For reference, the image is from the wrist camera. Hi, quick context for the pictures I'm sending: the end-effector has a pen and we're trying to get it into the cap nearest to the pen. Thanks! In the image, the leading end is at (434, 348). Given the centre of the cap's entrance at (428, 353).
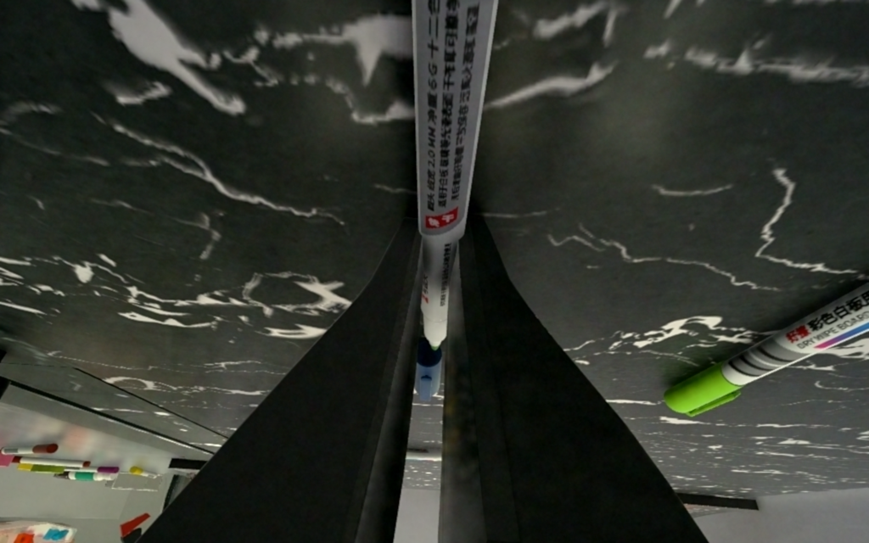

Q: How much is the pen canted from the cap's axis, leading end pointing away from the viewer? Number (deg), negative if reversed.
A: 1

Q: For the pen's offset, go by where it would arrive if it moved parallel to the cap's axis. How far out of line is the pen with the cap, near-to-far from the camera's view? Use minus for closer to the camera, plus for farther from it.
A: +1.8 mm

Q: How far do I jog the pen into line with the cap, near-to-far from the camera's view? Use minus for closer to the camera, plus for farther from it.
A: -1.8 mm

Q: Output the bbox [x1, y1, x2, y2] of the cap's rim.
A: [416, 342, 440, 365]

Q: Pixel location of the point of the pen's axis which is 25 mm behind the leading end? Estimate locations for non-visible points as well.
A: (436, 322)

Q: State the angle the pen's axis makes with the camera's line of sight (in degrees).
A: 20

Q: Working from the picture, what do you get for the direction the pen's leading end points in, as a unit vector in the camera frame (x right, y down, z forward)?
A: [-0.02, 0.51, 0.86]

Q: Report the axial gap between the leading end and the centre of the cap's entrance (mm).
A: 1.3

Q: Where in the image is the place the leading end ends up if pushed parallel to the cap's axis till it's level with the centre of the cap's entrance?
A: (434, 349)

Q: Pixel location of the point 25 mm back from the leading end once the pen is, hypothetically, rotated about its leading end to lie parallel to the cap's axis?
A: (436, 320)

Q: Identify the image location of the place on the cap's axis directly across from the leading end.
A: (428, 352)
